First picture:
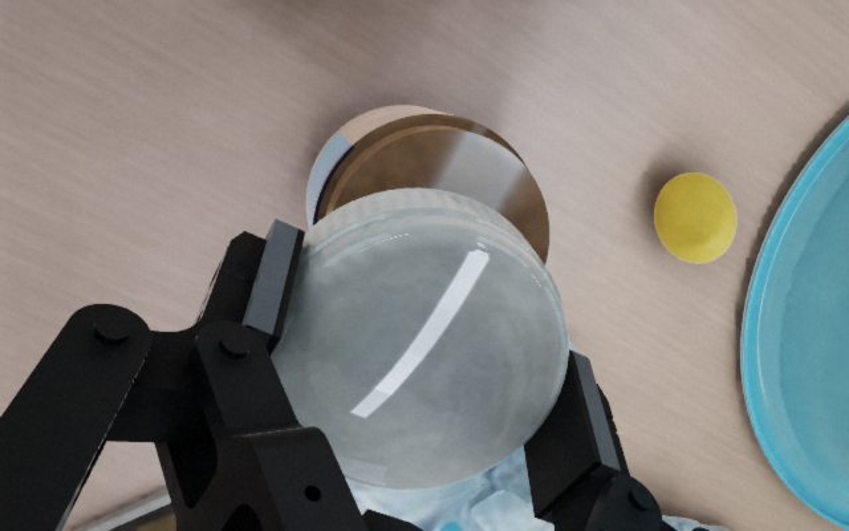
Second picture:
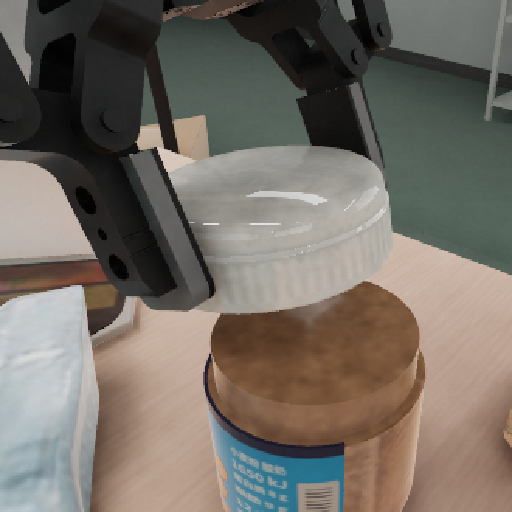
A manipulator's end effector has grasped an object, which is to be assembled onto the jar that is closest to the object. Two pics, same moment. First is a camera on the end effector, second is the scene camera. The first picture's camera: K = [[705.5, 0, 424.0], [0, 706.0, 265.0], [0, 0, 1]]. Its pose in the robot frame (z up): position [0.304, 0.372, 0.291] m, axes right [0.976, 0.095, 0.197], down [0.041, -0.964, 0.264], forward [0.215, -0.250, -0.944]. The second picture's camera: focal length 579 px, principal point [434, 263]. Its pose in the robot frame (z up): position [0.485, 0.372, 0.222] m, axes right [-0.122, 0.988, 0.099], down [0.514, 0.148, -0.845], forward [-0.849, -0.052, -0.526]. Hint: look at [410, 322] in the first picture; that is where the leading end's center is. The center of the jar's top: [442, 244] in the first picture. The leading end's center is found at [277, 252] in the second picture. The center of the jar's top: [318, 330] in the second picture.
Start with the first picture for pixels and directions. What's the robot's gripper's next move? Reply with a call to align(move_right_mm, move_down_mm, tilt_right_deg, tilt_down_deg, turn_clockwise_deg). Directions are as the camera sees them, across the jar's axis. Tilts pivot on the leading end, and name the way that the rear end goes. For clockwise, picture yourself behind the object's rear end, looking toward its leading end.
align(12.2, -14.7, 4, -8, 0)
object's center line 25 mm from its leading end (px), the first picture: [423, 376]
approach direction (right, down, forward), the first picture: [-0.20, -0.26, 0.94]
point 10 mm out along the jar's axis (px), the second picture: [318, 303]
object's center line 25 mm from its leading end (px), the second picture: [263, 173]
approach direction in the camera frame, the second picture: [-0.10, 0.84, 0.53]
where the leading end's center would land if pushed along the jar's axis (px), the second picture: [280, 302]
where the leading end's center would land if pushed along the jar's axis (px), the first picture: [398, 299]
